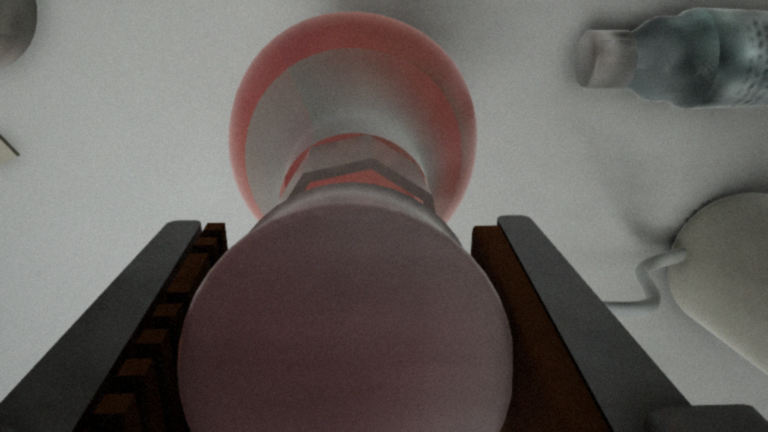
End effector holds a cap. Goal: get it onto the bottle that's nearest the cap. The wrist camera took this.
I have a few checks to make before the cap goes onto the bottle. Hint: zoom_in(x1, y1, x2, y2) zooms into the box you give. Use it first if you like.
zoom_in(160, 12, 580, 432)
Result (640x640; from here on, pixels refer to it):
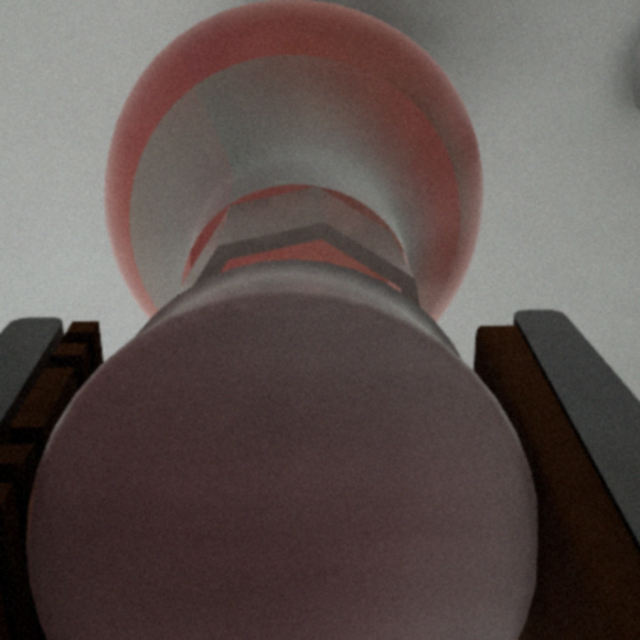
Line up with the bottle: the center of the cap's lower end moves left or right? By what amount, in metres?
0.001 m right
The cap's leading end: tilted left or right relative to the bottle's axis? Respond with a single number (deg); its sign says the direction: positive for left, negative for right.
-1
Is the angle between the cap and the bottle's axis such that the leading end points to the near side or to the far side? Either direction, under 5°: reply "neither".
Far side
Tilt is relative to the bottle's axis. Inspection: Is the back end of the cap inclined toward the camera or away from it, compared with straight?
The back end is inclined 12° toward the camera.
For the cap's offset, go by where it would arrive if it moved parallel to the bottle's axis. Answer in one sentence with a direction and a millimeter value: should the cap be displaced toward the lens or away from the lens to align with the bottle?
It should be displaced 5 mm toward the lens.
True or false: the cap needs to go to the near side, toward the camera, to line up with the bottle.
True
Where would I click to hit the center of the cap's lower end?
(292, 454)
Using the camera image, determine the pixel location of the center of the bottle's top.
(300, 354)
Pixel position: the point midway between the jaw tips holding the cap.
(291, 404)
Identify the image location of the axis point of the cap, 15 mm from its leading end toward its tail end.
(288, 511)
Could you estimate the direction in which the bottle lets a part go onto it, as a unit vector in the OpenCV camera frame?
[-0.06, -0.30, 0.95]
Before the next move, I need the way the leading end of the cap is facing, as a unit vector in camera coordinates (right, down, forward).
[-0.04, -0.09, 1.00]
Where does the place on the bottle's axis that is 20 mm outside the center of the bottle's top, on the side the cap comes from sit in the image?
(304, 454)
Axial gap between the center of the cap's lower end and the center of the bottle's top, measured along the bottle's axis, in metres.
0.010 m
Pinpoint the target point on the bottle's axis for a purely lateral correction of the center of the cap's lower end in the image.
(302, 396)
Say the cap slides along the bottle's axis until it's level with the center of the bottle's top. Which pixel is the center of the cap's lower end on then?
(291, 406)
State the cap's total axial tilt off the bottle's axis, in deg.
12
